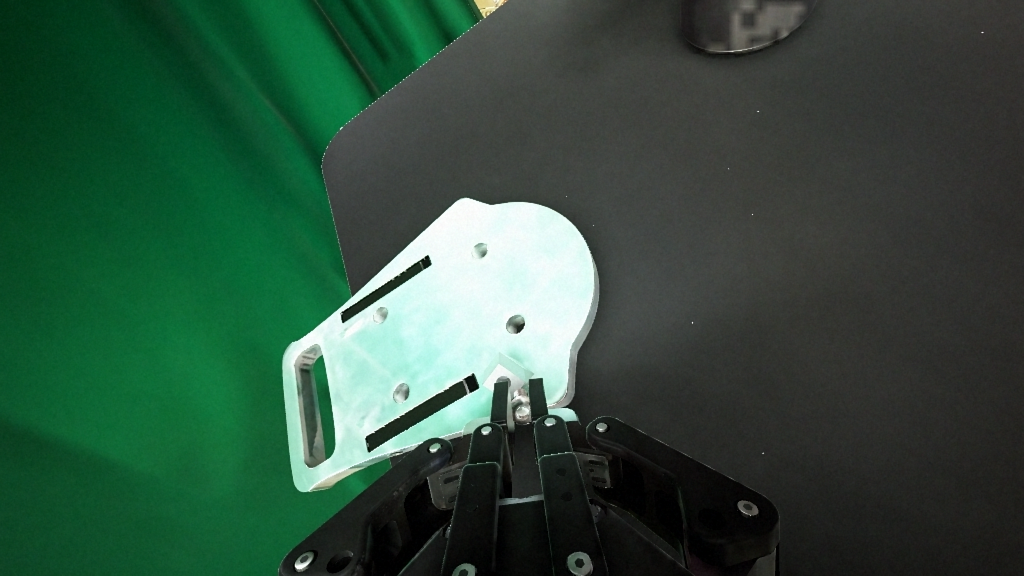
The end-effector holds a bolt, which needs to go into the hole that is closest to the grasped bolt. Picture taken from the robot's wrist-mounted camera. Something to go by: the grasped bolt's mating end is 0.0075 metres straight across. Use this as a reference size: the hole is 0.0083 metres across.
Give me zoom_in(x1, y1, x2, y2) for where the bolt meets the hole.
zoom_in(460, 350, 560, 450)
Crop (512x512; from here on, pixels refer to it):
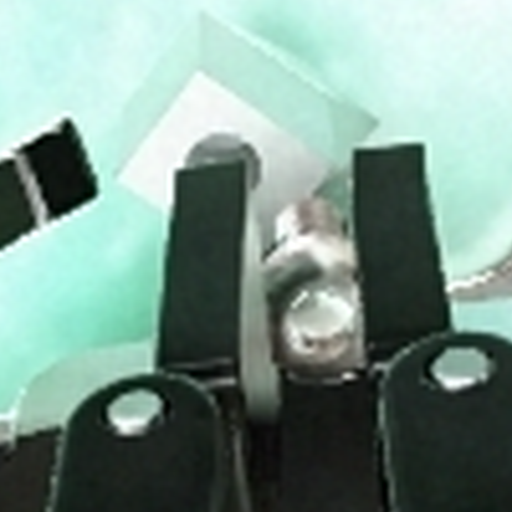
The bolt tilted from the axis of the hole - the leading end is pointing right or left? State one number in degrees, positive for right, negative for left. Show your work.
Leading end at (312, 232)
20 mm back along its center line: (318, 308)
If it were straight, that would be at (323, 328)
The difference has a component of 3.1 px left
At about 10.47 px/mm, that's 3.1 / 10.47 = 0.3 mm
Its tail end leans asin(0.3 / 20) = 1° that way, so its leading end points right
So: 1
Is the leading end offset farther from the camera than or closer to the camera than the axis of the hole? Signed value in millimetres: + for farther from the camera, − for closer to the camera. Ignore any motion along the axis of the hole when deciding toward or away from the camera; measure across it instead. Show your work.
Leading end at (312, 232), hole at (222, 169)
Gap along the axis ≈ 0.7 mm
Pushed straight in, it lands at (312, 228)
Its miss has a component of 65.1 px farther from the camera
Scale that way ≈ 8.84 px/mm
Offset = 65.1 / 8.84 = 7.4 mm
So: 7.4
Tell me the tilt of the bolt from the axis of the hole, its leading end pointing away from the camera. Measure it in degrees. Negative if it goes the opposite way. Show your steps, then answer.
If it were straight, the bolt would be seen about 26° from end-on
It's seen about 21° from end-on
Its tail end leans 26 - 21 = 5° closer to the camera, so its leading end points farther from the camera
So: 5
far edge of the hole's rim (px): (224, 206)
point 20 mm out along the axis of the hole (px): (223, 258)
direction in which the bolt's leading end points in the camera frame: [-0.01, -0.07, 1.00]
